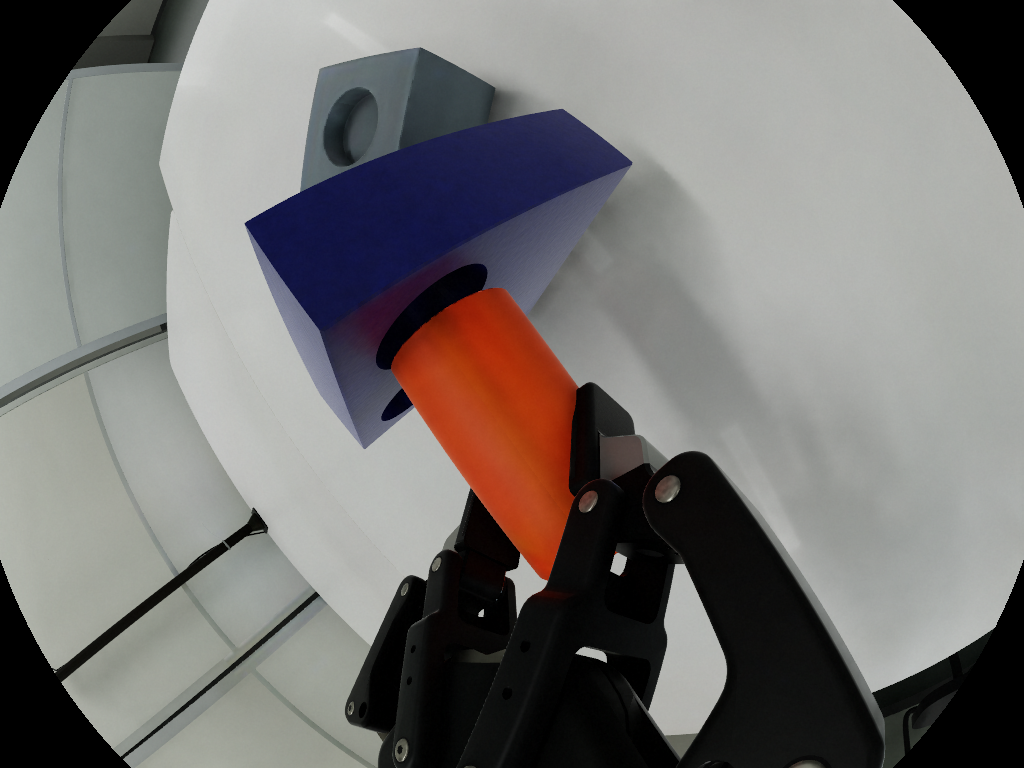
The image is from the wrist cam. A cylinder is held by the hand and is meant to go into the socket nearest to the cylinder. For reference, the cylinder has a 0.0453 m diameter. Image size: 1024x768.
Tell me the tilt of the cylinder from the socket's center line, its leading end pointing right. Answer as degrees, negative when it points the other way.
8
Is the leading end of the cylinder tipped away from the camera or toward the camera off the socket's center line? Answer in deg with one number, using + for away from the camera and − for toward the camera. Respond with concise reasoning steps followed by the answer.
Leading end at [450, 332]
50 mm back along its center line: [541, 460]
If it were straight, that would be at [557, 446]
The difference has a component of 0.7 px toward the camera
At about 0.5 px/mm, that's 0.7 / 0.5 = 1.4 mm
Its tail end leans asin(1.4 / 50) = 2° that way, so its leading end points away from the camera
Answer: 2
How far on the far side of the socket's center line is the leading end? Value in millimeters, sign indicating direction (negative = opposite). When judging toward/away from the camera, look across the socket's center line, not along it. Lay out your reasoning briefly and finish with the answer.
Leading end at [450, 332], socket at [433, 318]
Gap along the axis ≈ 6.2 mm
Pushed straight in, it lands at [438, 319]
Its miss has a component of 3.3 px away from the camera
Scale that way ≈ 0.94 px/mm
Offset = 3.3 / 0.94 = 3.5 mm
Answer: 3.5
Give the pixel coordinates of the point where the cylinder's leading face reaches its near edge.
[434, 314]
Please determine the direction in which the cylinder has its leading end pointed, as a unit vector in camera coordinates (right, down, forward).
[-0.58, -0.81, 0.08]
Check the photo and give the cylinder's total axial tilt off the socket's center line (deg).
8 degrees
